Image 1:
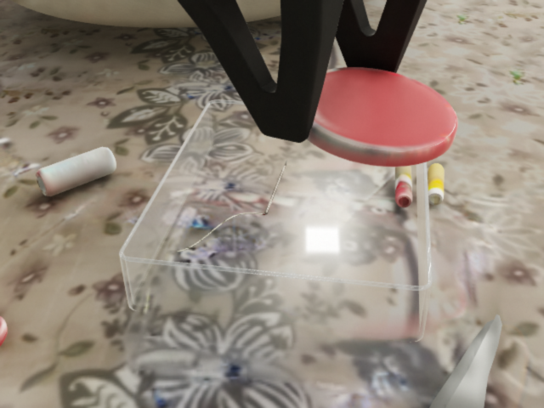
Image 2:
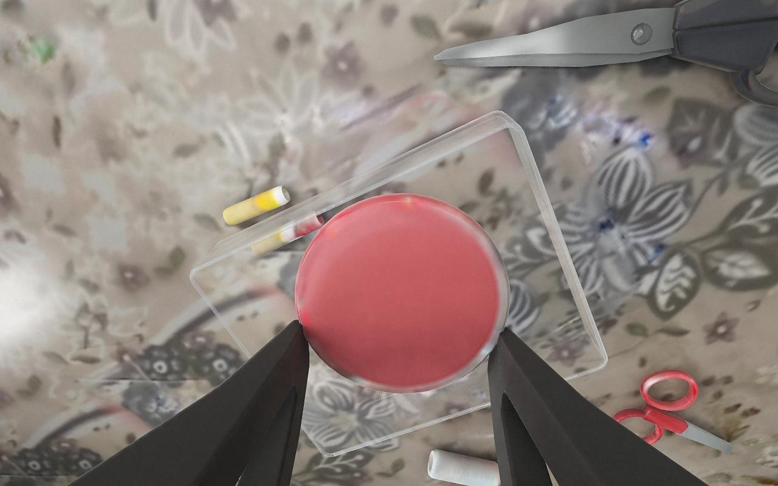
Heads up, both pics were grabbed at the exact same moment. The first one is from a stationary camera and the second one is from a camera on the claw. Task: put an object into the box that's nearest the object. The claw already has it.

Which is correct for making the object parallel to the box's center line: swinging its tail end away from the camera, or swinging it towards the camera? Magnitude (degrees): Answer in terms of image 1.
away, 4 deg
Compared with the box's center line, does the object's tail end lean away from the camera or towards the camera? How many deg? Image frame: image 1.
towards, 4 deg
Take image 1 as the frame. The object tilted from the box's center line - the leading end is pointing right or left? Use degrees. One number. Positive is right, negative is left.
-6
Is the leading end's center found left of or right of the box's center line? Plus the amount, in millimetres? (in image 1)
right, 22.4 mm
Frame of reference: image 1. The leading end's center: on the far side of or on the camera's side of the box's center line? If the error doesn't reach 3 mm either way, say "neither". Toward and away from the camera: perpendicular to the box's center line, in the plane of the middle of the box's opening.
camera's side
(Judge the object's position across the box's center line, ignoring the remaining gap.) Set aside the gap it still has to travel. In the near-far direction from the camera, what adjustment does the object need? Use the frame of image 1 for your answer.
Move it farther from the camera.
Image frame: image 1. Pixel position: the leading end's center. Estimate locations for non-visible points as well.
(370, 121)
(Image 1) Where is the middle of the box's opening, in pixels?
(295, 173)
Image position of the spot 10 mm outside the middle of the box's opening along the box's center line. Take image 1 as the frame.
(295, 146)
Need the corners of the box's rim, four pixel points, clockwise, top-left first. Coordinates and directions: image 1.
(210, 100), (422, 113), (429, 288), (118, 256)
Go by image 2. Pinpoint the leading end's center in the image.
(401, 293)
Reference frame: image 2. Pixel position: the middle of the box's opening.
(403, 321)
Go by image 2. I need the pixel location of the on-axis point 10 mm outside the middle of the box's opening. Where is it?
(403, 341)
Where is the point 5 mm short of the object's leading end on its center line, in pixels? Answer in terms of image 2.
(401, 303)
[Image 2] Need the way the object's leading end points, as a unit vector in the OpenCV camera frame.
[0.04, -0.30, 0.95]
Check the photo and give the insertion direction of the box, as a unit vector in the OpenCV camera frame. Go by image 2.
[0.04, -0.42, 0.91]
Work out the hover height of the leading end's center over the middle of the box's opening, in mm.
26.2 mm
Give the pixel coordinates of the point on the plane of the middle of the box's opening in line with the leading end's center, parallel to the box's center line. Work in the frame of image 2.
(403, 245)
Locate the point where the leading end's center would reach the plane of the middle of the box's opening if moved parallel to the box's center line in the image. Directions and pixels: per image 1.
(364, 197)
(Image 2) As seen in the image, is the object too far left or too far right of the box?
Too far left
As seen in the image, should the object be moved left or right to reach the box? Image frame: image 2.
Right
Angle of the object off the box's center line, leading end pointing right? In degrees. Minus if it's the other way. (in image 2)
0
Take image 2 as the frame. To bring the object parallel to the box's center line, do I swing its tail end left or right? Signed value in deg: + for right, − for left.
0
